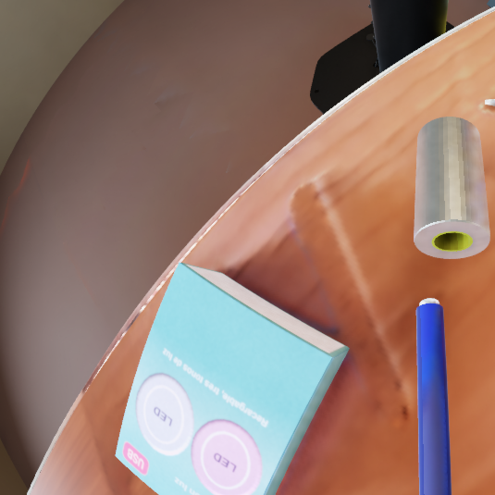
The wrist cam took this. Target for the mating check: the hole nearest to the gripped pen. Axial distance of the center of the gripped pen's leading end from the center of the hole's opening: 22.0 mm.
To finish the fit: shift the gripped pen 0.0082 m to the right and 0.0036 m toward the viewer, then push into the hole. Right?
Not yet. Tilt the gripped pen's tail end 7° away from the viewer, pivoting on its leading end. Then make that move, and guide it straight in.
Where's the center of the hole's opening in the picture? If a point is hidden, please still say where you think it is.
(452, 241)
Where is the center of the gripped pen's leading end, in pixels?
(429, 302)
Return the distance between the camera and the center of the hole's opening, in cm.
13.0 cm
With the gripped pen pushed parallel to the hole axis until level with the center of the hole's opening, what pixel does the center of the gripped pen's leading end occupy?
(429, 246)
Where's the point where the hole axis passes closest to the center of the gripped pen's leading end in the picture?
(453, 298)
